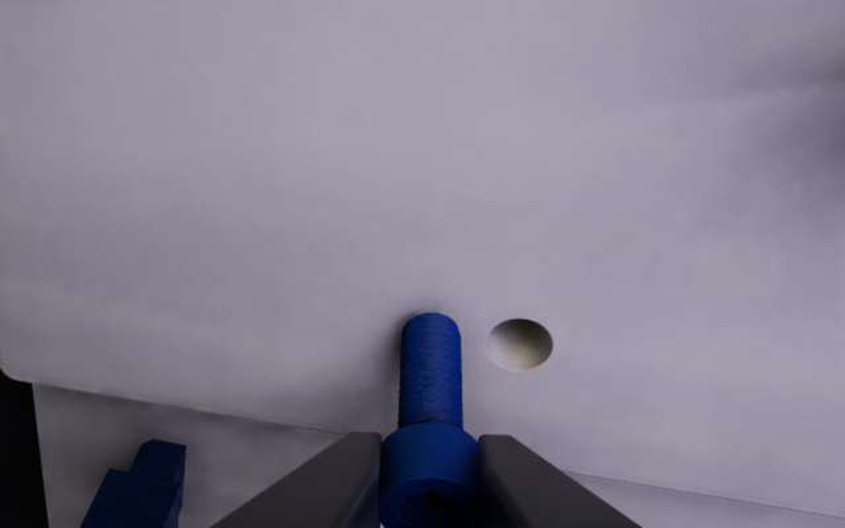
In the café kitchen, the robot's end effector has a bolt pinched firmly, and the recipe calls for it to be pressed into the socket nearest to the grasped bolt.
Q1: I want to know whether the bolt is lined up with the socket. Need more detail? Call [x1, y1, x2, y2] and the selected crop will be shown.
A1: [140, 88, 580, 528]
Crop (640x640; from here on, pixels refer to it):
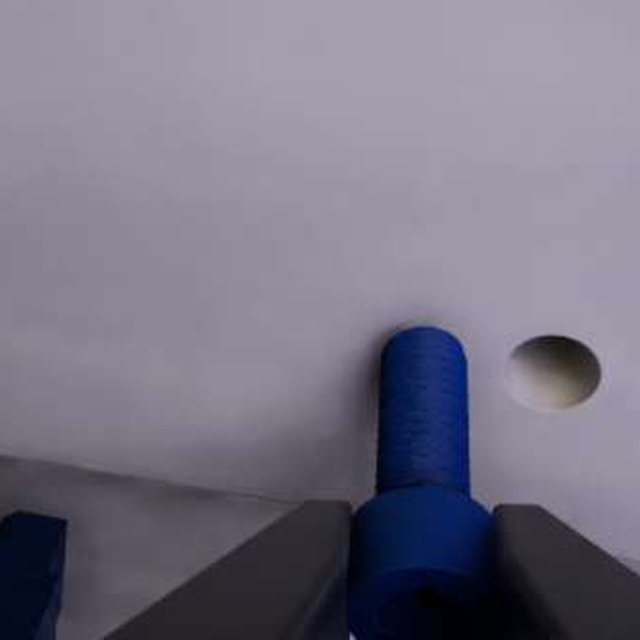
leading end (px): (424, 357)
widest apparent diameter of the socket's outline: 95 px
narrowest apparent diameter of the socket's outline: 74 px
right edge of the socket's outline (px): (599, 377)
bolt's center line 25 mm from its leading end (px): (422, 580)
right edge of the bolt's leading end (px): (467, 358)
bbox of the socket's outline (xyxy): [504, 336, 599, 410]
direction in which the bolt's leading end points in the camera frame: [0.01, -0.65, 0.76]
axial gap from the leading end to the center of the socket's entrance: 1.9 mm
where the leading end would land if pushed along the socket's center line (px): (425, 345)

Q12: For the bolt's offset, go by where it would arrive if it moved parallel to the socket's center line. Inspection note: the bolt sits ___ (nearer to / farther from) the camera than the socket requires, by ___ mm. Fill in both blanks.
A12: Nearer to, 2.6 mm

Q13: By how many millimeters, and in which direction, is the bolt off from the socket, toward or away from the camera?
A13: 2.6 mm toward the camera

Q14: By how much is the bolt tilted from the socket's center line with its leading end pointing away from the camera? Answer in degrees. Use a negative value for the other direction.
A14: -7

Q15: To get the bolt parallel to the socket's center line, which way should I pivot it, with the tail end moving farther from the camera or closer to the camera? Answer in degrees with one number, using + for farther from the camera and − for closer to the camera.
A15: -7

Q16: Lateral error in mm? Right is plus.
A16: -12.1 mm

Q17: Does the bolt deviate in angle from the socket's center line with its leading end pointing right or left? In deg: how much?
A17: left, 4 deg

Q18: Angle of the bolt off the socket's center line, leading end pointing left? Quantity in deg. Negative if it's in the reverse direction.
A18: 4
